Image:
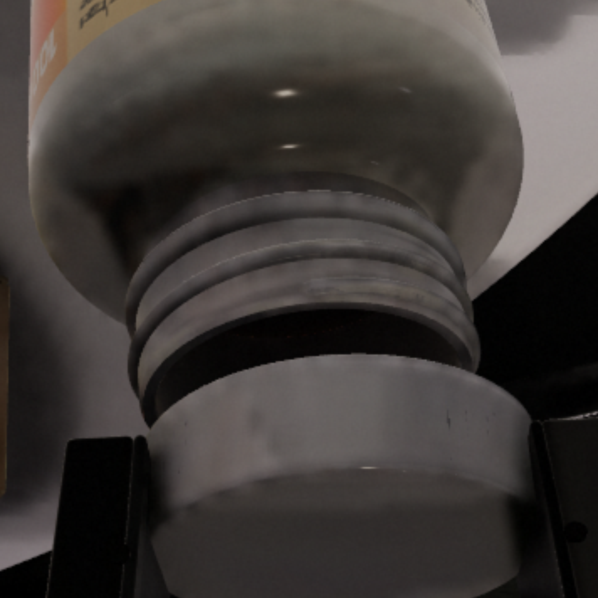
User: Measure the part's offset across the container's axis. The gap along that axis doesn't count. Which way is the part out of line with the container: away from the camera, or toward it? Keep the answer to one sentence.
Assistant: It is out of line away from the camera.

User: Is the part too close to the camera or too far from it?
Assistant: Too far

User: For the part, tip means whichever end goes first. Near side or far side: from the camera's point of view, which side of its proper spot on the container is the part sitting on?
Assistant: Far side

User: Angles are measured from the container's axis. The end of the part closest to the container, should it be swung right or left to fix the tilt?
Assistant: It should be swung left.

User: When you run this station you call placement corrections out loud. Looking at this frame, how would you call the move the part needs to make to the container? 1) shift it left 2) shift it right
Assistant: 1

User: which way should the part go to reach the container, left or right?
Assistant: left
